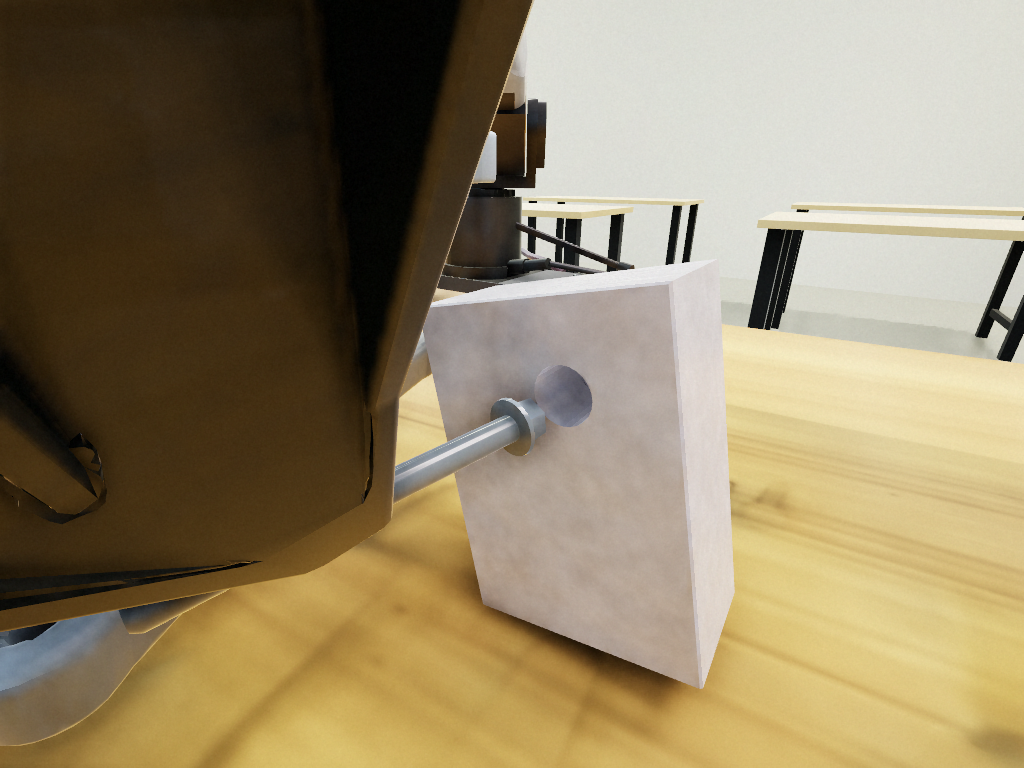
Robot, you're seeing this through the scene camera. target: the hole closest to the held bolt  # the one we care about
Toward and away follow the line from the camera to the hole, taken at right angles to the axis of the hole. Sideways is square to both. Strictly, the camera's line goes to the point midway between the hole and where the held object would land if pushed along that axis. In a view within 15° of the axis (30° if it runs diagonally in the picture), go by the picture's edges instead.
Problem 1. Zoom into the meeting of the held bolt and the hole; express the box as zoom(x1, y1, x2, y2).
zoom(340, 270, 680, 610)
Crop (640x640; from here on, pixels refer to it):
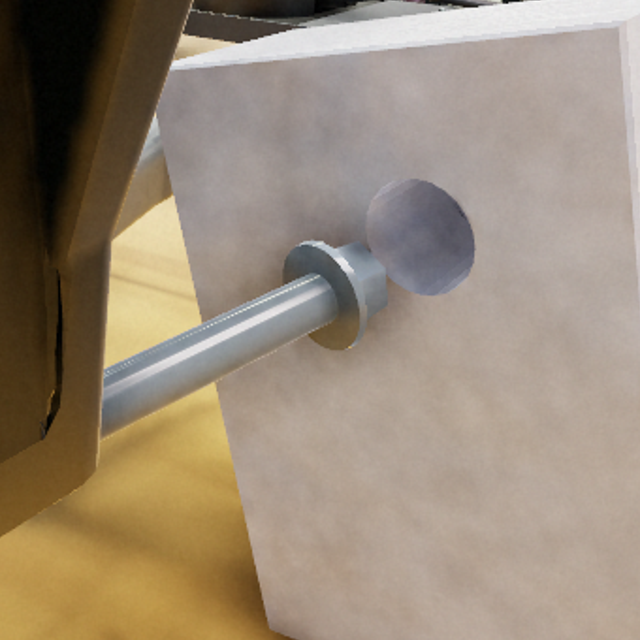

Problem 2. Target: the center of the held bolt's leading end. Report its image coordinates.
(365, 275)

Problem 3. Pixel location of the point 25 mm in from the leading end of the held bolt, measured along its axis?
(142, 384)

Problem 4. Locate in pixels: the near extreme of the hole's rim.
(461, 208)

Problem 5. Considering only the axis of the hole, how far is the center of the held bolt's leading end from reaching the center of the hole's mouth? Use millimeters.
3.2 mm

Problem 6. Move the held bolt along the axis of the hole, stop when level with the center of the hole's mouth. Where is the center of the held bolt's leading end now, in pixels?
(383, 263)

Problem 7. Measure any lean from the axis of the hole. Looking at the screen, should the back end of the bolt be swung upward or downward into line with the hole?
downward

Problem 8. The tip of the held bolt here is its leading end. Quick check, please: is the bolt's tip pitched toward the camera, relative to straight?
Yes

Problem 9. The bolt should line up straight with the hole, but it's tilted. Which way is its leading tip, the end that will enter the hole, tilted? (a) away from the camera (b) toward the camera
b

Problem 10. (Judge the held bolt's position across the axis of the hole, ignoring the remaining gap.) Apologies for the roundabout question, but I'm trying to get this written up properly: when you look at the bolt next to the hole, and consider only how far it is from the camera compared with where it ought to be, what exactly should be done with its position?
Move it closer to the camera

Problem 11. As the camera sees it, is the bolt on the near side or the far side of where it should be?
the far side
